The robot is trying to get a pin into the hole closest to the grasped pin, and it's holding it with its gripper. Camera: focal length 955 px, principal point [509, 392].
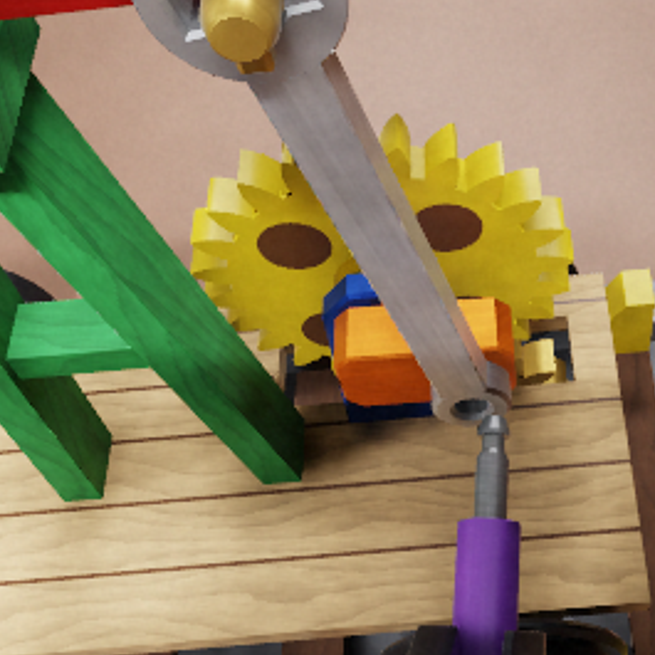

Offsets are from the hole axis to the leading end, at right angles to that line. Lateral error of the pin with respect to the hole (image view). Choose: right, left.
Right
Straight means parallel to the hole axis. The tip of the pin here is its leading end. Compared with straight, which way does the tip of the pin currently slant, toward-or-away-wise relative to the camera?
Toward the camera
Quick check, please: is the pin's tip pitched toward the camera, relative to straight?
Yes
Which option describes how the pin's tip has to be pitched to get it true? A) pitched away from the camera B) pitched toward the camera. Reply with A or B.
A
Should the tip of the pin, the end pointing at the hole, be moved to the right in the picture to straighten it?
No
